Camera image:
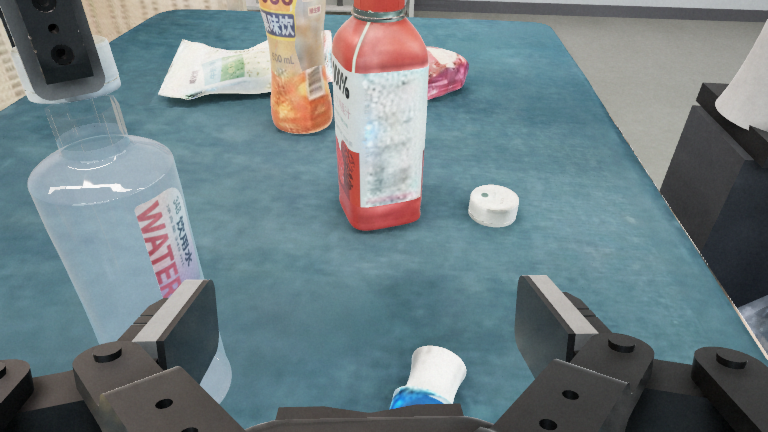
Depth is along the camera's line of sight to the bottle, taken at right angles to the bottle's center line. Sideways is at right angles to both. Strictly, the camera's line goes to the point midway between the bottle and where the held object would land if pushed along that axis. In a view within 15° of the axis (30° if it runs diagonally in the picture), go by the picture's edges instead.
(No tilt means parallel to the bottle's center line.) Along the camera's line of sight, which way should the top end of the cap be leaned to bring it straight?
Toward the camera
